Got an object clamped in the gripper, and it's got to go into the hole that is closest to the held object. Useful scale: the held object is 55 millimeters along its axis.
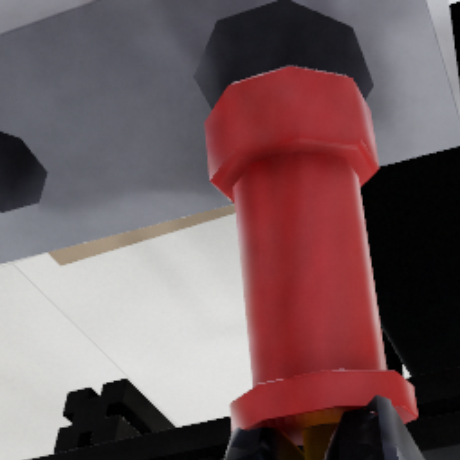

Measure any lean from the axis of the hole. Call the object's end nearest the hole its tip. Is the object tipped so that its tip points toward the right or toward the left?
Its tip points toward the left.
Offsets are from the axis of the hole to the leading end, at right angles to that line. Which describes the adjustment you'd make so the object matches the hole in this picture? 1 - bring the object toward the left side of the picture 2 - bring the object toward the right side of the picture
1
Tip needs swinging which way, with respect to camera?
Away from the camera.
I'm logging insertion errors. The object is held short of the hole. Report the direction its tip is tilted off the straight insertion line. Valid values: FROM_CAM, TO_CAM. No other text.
TO_CAM
